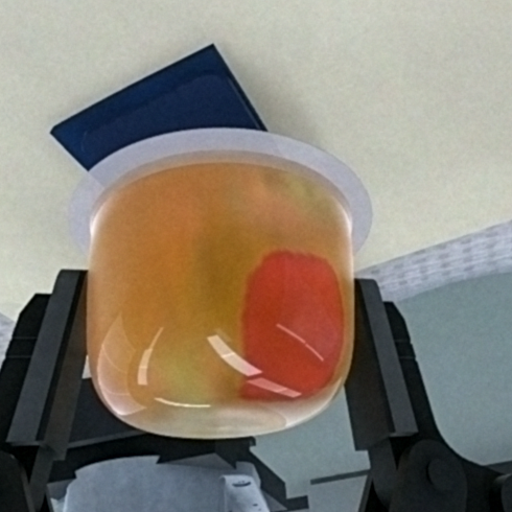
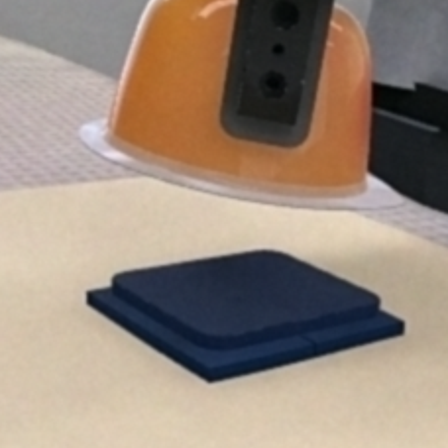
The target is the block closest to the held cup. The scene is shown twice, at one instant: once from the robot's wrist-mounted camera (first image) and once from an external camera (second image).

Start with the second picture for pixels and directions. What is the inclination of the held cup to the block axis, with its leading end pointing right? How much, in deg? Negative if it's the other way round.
-8
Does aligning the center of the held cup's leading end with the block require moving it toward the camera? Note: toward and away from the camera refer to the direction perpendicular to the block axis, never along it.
yes
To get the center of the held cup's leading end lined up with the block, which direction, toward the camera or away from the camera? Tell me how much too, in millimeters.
toward, 11 mm
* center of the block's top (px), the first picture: [191, 169]
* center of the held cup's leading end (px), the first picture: [220, 238]
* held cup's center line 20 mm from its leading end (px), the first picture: [220, 303]
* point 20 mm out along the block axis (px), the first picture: [188, 209]
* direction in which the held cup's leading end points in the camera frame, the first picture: [-0.04, -0.73, 0.68]
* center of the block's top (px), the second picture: [246, 287]
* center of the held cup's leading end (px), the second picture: [245, 164]
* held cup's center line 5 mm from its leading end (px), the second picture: [248, 147]
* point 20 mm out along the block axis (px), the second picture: [248, 219]
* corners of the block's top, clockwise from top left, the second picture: [99, 274], [272, 246], [393, 299], [212, 339]
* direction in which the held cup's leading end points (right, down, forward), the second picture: [-0.22, 0.91, 0.35]
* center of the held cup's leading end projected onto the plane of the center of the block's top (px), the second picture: [241, 275]
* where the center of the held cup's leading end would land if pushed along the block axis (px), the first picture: [221, 168]
